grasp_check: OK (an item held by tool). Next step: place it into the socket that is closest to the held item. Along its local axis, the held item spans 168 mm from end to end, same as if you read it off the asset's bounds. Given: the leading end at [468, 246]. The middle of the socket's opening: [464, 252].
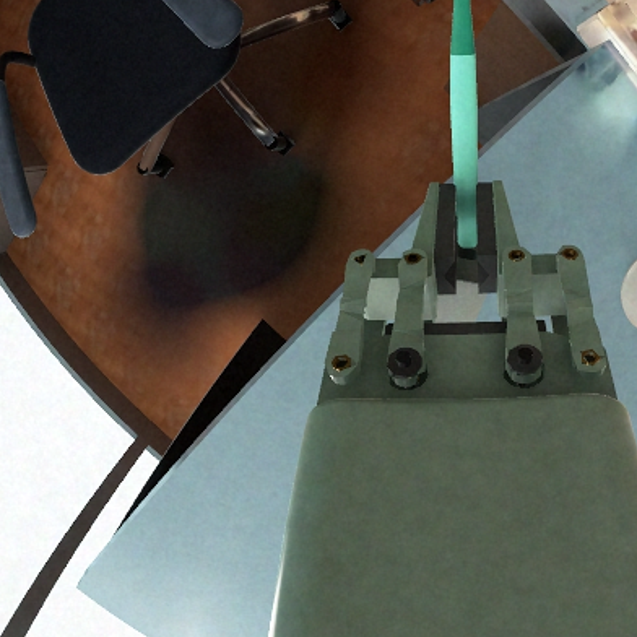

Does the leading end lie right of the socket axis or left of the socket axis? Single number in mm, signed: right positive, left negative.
1
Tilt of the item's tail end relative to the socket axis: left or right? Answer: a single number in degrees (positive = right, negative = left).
-17
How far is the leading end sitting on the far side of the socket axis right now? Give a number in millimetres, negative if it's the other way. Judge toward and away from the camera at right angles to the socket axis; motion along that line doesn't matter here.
4
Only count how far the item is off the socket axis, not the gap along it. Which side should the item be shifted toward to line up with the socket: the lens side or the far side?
the lens side
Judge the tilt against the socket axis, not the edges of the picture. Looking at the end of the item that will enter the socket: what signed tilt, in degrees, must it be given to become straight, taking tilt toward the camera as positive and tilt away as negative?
5°
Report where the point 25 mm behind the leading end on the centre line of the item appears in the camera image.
[466, 206]
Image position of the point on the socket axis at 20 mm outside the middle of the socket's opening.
[475, 221]
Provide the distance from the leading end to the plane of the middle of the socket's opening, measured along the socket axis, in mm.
1
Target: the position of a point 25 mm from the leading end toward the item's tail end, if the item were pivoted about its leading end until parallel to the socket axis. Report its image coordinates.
[482, 207]
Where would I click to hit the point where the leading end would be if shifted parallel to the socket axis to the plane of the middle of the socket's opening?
[467, 248]
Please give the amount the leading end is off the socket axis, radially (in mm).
5
